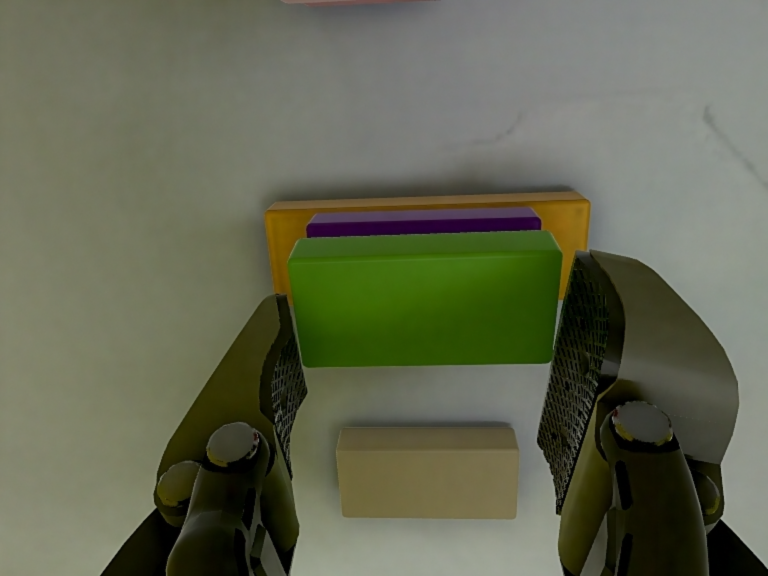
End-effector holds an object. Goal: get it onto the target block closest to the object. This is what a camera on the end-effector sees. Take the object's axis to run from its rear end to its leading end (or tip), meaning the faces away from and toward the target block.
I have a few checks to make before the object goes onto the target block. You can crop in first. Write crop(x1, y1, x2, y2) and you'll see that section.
crop(160, 10, 600, 450)
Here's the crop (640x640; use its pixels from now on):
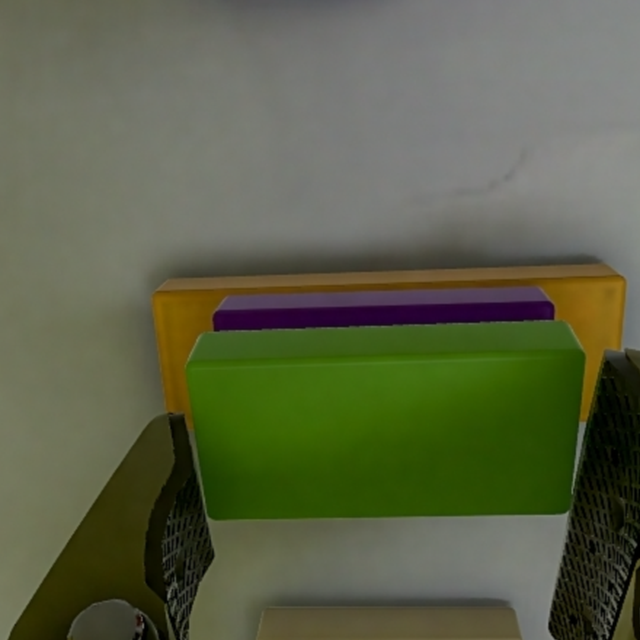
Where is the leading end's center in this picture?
(382, 404)
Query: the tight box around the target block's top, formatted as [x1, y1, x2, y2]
[208, 300, 559, 464]
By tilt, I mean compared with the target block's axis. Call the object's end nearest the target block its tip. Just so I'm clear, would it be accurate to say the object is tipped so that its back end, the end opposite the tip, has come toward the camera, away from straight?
No
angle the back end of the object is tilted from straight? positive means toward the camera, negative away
-7°
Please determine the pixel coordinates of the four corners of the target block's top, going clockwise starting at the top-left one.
(208, 310), (559, 300), (548, 460), (223, 464)
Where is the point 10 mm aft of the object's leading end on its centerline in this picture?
(383, 434)
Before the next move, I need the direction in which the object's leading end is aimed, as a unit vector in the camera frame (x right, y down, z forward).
[0.05, -0.47, 0.88]
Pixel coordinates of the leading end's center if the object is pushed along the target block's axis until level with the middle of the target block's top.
(382, 387)
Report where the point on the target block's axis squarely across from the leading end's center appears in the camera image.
(382, 403)
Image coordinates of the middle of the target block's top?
(382, 386)
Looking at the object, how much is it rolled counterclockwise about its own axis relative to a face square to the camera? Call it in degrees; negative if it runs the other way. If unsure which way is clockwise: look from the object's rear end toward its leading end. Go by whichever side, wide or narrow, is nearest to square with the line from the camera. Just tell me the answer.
-1
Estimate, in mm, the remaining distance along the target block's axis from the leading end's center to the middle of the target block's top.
8.2 mm
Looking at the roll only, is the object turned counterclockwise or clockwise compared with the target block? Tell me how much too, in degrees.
0°
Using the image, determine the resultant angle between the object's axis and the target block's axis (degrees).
7°
